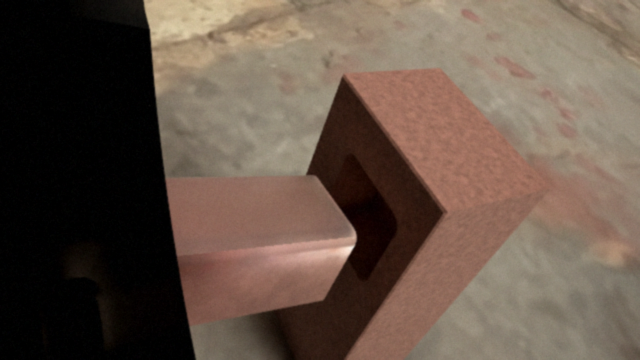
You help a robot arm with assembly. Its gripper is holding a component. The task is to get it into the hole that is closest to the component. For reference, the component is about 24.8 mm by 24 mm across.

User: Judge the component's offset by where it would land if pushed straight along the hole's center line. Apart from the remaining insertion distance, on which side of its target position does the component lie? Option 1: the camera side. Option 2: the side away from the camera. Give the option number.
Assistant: 1
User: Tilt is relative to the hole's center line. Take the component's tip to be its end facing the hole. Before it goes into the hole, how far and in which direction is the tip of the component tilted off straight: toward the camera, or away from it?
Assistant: 8° away from the camera
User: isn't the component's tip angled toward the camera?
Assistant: no
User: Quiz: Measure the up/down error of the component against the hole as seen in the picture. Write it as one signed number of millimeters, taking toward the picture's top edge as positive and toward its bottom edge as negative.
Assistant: -2.7 mm
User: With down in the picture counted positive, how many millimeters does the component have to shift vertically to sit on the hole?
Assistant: -2.7 mm
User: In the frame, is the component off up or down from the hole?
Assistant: down
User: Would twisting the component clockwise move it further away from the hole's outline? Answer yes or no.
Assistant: No
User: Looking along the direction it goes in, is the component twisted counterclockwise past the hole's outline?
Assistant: Yes.
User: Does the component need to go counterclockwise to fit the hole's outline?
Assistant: No
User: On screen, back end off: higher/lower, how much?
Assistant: Higher, 6°
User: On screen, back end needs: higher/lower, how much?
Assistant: Lower, 6°
